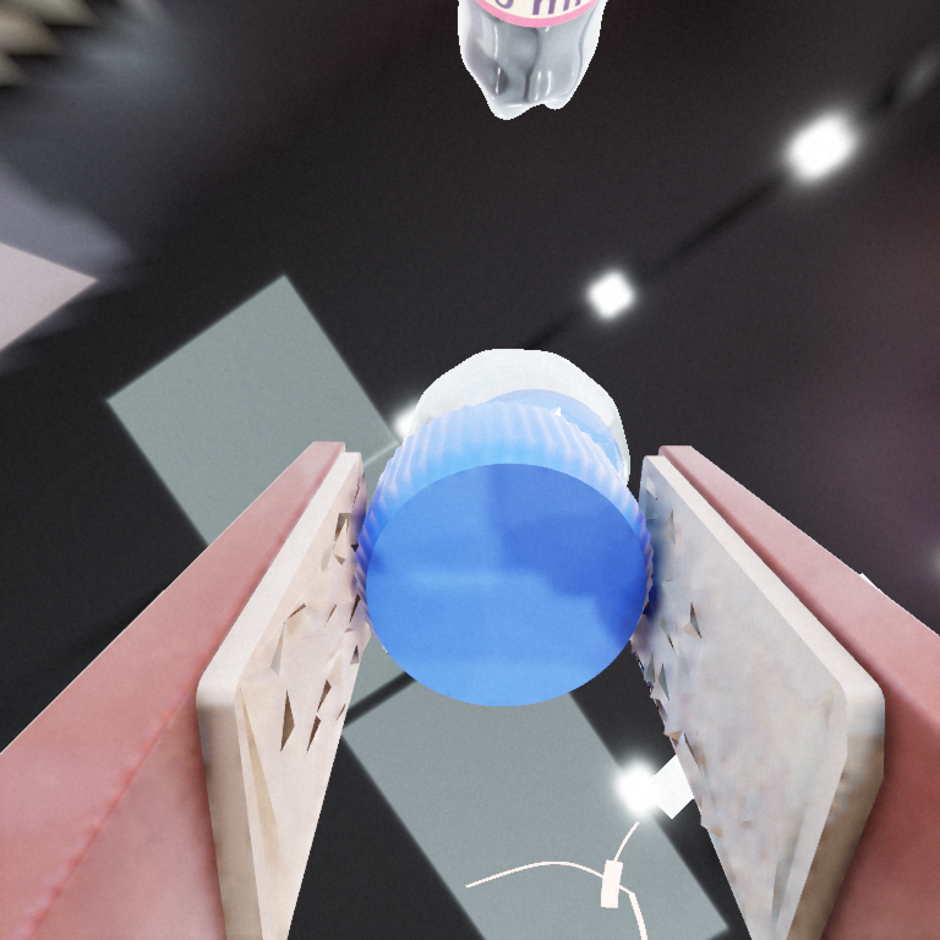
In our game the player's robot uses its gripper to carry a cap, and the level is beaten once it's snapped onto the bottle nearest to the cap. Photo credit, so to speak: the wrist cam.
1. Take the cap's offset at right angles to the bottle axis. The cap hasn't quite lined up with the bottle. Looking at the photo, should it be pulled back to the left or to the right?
It should be pulled back to the right.

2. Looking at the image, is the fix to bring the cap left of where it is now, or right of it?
The fix is to bring it right.

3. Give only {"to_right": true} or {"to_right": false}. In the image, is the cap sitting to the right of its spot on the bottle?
{"to_right": false}

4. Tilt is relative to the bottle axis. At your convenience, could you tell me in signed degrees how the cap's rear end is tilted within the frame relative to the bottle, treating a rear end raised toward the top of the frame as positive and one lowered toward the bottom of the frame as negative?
-17°

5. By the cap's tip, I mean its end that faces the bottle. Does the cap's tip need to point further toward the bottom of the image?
Yes

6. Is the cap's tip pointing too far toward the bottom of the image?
No

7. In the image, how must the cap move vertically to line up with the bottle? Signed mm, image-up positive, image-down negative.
+2 mm

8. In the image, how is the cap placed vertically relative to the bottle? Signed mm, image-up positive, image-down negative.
-2 mm

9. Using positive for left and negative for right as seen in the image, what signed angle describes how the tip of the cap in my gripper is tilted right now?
2°

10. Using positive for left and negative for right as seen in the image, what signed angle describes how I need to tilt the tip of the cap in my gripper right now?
-2°
